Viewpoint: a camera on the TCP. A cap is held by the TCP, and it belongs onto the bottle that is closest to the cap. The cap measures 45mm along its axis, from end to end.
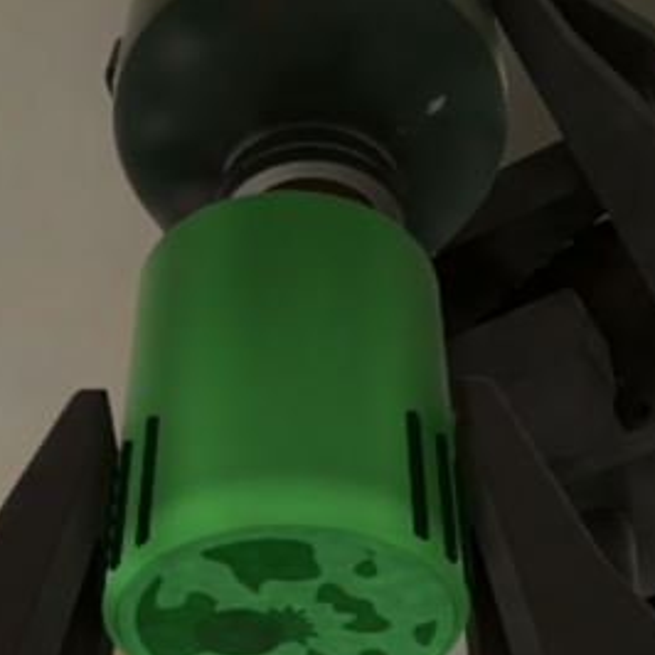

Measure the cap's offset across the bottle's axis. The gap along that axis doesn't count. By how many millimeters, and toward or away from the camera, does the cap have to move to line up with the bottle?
8.8 mm away from the camera.
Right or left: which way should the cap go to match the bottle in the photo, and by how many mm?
Right, 2.9 mm
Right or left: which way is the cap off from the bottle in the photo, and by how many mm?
Left, 2.9 mm
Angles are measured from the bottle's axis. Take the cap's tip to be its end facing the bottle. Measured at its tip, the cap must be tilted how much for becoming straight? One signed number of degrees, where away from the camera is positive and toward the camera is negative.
+5°
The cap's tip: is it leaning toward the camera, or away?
toward
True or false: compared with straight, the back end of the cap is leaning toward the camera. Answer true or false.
false
